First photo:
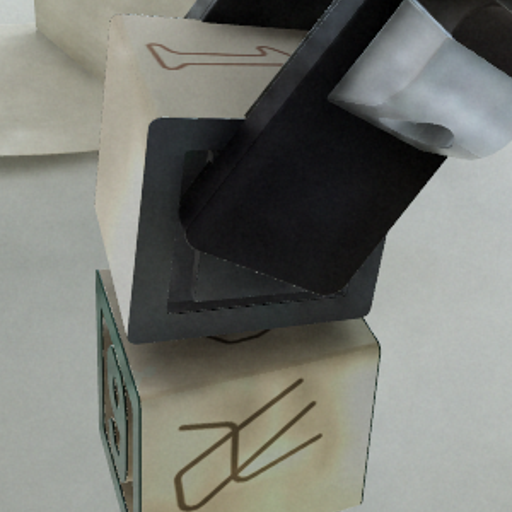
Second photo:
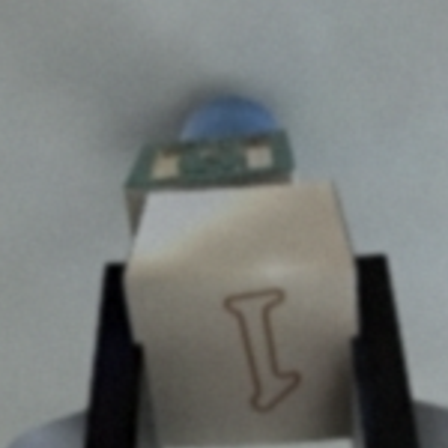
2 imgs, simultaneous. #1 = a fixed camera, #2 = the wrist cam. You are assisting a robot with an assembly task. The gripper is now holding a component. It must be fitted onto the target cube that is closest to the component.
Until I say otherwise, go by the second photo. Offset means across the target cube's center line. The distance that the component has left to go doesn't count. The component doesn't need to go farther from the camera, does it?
Yes, it does.
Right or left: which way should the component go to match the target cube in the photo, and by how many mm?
Left, 5 mm
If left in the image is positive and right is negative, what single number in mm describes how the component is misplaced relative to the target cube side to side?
-5 mm
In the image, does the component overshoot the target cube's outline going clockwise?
Yes.
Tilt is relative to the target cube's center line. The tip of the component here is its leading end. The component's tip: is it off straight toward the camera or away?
Toward, by 5.6°.
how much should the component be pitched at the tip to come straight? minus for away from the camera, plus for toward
-5.6°
